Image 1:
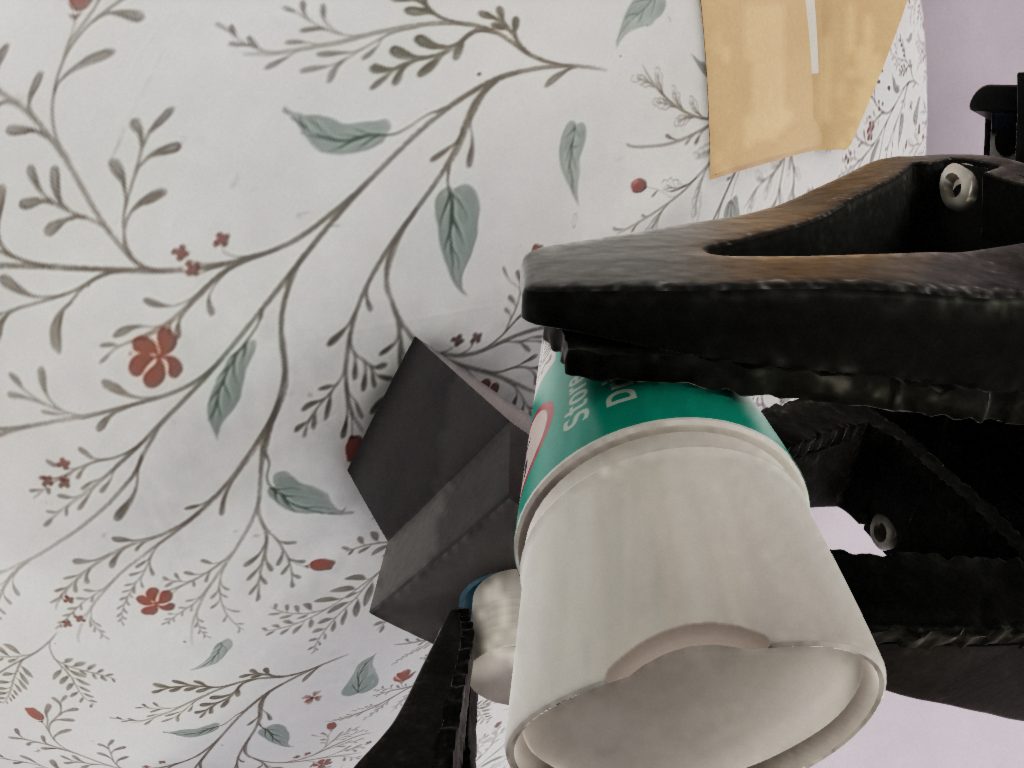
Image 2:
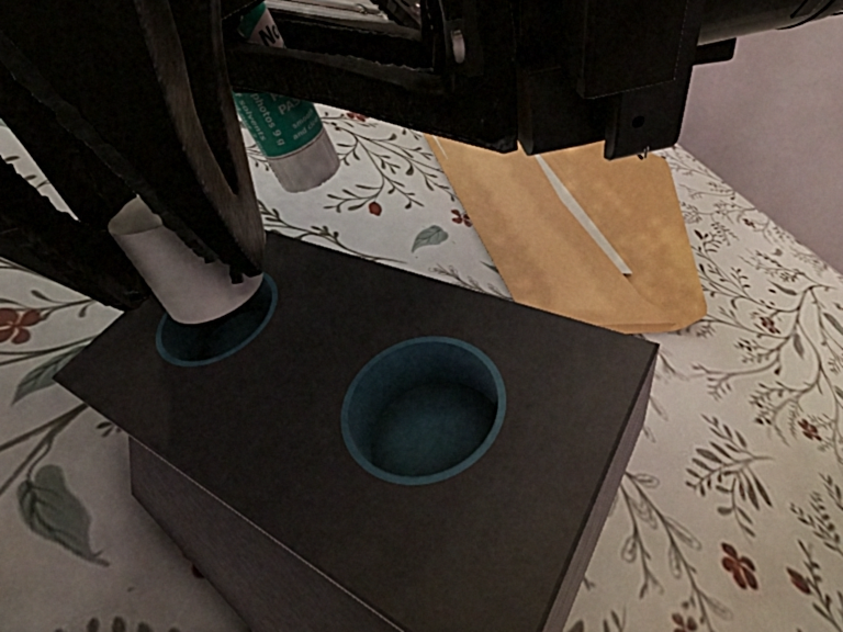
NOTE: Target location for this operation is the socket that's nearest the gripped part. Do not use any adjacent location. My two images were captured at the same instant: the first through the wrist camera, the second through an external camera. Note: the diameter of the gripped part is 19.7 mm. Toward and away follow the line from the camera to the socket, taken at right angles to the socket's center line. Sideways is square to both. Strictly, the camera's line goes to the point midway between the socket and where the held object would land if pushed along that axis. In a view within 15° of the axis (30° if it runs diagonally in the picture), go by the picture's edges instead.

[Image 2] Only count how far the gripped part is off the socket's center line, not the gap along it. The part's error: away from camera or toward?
Away from the camera.

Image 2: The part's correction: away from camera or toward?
Toward the camera.

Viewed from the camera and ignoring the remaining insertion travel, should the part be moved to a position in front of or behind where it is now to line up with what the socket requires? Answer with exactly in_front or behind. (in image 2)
in_front

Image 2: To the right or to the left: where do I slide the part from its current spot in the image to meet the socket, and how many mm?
To the left, 2.7 mm

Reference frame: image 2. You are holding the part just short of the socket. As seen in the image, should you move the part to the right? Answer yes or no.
No

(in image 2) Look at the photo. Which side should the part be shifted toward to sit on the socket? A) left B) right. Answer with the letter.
A

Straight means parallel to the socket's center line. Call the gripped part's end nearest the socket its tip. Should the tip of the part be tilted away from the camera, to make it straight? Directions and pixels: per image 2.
Yes

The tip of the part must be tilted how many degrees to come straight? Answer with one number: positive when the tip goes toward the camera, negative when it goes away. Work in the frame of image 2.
-6°

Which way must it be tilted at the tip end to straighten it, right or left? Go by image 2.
right

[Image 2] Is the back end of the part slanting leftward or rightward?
It slants rightward.

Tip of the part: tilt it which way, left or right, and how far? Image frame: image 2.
4° to the right
